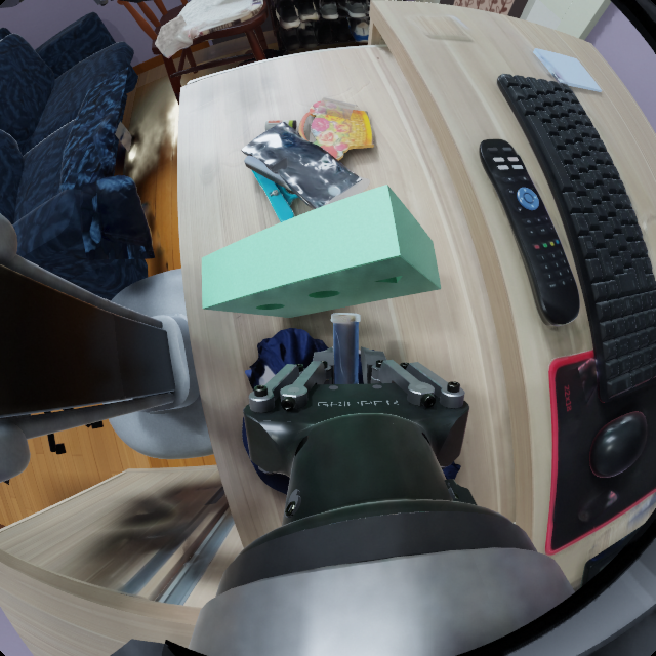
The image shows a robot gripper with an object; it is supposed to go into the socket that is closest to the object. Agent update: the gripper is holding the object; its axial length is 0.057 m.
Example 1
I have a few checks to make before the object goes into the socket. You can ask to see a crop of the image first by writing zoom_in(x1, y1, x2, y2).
zoom_in(260, 240, 440, 420)
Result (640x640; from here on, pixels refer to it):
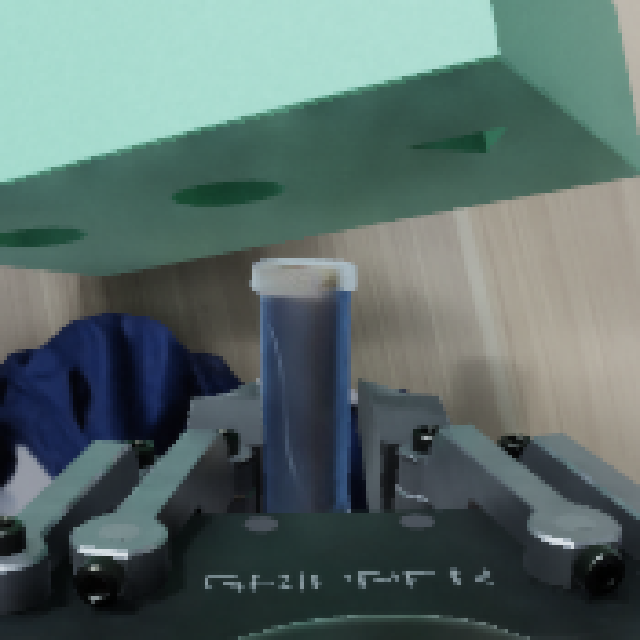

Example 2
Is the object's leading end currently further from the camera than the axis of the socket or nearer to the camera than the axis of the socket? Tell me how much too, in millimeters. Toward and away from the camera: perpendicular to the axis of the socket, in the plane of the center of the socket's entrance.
Unclear from this view: probably between 8.0 mm nearer and 7.0 mm further. I'd look again from closer, or from another side.

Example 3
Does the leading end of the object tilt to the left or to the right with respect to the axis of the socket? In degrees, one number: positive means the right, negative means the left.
7

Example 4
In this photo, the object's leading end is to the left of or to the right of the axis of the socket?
right

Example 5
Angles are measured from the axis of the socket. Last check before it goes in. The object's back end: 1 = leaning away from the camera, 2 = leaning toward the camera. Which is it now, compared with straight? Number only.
1

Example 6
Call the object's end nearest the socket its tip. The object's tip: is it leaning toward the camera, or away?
toward

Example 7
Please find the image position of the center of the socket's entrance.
[227, 194]

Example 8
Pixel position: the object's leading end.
[303, 262]

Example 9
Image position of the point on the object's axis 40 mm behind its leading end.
[299, 458]

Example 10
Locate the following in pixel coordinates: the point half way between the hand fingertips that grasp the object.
[306, 387]

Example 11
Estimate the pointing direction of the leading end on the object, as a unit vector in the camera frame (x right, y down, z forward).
[0.01, -0.99, -0.11]

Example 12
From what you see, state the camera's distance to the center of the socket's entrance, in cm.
23.1 cm

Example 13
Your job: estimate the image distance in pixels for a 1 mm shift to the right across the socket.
4.9

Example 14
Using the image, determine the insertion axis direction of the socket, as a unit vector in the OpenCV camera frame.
[-0.10, -0.99, 0.10]

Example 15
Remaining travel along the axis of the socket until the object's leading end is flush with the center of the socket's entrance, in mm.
16.3 mm

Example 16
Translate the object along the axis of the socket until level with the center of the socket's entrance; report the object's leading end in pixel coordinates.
[294, 182]
